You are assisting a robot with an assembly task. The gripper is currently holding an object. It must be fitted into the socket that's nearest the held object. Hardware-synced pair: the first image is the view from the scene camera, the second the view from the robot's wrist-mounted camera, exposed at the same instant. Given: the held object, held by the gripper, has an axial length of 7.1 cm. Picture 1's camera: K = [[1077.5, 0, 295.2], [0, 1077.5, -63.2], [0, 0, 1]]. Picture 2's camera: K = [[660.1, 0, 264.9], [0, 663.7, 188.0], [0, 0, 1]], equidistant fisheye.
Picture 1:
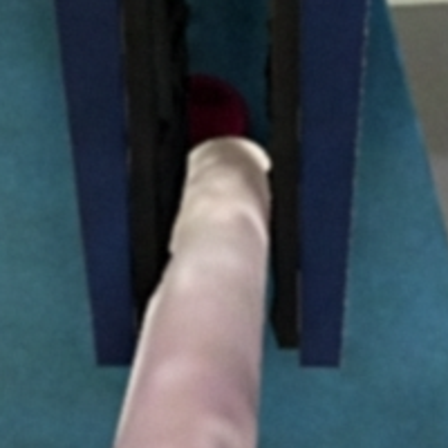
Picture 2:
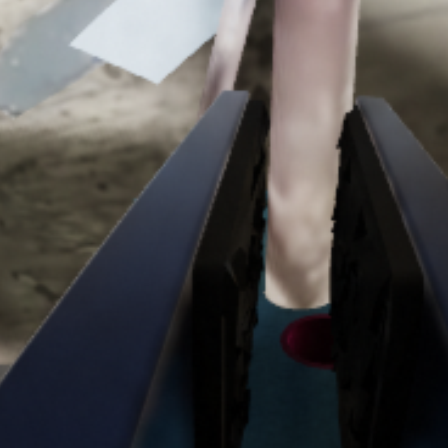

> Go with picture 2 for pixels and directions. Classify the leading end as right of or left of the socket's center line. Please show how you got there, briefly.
Leading end at [301, 291], socket at [328, 340]
Gap along the axis ≈ 5.8 mm
Pushed straight in, it lands at [298, 324]
Its miss has a component of 31.0 px left
Scale that way ≈ 6.88 px/mm
Offset = 31.0 / 6.88 = 4.5 mm
Final answer: left

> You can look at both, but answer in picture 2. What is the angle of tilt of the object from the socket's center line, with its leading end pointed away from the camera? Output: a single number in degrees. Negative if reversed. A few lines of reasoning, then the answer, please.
Leading end at [301, 291]
30 mm back along its center line: [313, 84]
If it were straight, that would be at [314, 85]
The difference has a component of 1.3 px farther from the camera
At about 2.07 px/mm, that's 1.3 / 2.07 = 0.6 mm
Its tail end leans asin(0.6 / 30) = 1° that way, so its leading end points closer to the camera
Final answer: -1

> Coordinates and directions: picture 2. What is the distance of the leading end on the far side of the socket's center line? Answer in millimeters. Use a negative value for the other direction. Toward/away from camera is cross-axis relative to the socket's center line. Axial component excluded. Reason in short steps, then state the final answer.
Picture 2: leading end at [301, 291], socket at [328, 340]
Picture 1: leading end at [226, 176], socket at [192, 125]
Let g be the gap along the axis, d the offset away from picture 2's camera, and s the offset to the right in picture 2
s ≈ -4.5 mm
In picture 2 it looks 6.5 mm out along the axis: 0.8 g + 0.6 d + 0.02 s = 6.5
In picture 1 it looks 4.5 mm out along the axis: 0.4 g + 0.9 d + 0.18 s = 4.5
Solving: g = 5.7 mm, d = 3.4 mm
Final answer: 3.4
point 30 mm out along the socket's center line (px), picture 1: [158, 255]
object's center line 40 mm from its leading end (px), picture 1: [190, 414]
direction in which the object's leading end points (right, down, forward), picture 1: [0.01, -0.24, 0.97]
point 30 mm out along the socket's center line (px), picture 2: [347, 141]
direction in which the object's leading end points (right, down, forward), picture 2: [-0.03, 0.92, 0.39]
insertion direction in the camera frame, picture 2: [-0.03, 0.91, 0.41]
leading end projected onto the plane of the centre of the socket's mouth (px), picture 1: [229, 154]

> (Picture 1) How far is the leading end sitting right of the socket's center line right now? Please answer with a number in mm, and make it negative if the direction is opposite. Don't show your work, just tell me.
4.9

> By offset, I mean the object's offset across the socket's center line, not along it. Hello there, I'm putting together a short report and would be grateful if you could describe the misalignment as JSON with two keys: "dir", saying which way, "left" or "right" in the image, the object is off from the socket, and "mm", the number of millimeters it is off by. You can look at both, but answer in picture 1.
{"dir": "right", "mm": 4.9}

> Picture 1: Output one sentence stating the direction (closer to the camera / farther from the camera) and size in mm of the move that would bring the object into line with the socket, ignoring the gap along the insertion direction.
Move it 2.6 mm closer to the camera.

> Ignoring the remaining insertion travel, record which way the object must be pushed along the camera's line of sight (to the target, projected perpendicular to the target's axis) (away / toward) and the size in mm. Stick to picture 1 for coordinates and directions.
Toward, 2.6 mm
